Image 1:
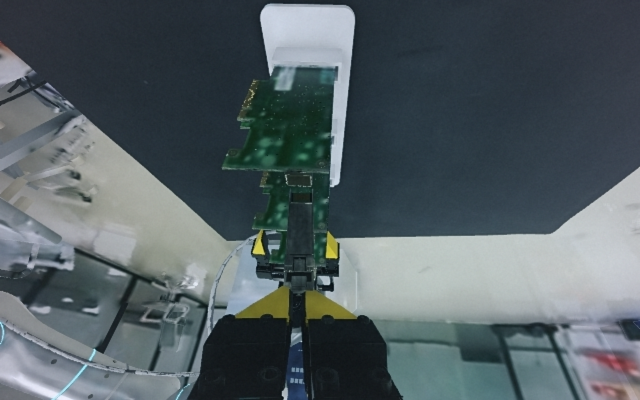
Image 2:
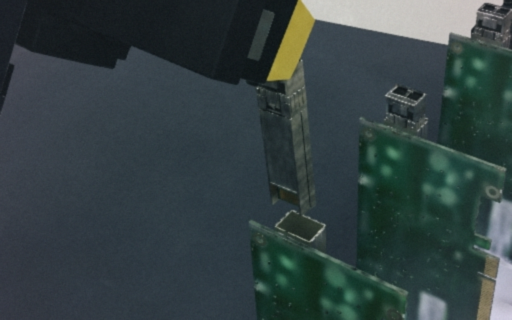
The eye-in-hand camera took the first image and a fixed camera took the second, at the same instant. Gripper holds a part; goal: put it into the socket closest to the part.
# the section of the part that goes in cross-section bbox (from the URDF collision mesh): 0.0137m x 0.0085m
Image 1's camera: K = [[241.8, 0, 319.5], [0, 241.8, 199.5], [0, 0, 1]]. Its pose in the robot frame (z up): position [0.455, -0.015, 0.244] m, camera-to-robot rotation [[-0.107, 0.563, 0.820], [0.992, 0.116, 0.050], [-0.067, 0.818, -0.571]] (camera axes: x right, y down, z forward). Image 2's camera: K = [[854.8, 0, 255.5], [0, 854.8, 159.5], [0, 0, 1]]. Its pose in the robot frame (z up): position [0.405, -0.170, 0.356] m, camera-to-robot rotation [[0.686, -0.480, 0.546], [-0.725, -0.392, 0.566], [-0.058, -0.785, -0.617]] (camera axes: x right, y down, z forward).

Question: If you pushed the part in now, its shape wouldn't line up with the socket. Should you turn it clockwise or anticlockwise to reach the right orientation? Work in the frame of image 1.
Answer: Turn it anticlockwise.

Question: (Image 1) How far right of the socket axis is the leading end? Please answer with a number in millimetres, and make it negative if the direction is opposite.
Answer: 2.7

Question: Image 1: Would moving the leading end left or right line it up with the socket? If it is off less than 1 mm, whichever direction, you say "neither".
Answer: left

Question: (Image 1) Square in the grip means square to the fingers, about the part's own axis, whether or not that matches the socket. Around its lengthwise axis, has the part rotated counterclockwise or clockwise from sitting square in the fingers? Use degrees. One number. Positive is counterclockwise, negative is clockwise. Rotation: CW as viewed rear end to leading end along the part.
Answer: 4

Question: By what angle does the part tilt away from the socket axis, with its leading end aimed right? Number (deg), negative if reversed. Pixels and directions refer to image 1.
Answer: -5

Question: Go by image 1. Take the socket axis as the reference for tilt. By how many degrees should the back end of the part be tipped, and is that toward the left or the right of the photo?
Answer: 5°, toward the left.
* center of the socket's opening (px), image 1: (298, 180)
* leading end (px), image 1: (301, 191)
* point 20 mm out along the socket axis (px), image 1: (294, 208)
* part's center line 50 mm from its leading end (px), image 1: (299, 279)
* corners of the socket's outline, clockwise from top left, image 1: (286, 174), (310, 175), (310, 186), (288, 185)
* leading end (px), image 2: (293, 205)
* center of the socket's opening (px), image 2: (300, 226)
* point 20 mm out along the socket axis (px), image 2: (298, 181)
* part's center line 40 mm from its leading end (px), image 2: (282, 106)
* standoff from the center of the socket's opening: 7.9 mm
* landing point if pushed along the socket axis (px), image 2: (294, 222)
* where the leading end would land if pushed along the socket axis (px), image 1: (303, 181)

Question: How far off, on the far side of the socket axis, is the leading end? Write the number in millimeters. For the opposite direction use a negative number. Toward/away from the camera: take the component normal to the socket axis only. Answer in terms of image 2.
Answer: 1.8

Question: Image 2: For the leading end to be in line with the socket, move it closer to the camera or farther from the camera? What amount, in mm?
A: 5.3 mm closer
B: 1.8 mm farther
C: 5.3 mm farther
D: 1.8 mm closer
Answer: D

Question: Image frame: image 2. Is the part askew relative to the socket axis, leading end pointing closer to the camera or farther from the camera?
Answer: closer

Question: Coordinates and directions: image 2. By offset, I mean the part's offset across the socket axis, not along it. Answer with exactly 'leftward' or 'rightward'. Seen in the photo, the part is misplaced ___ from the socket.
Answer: leftward
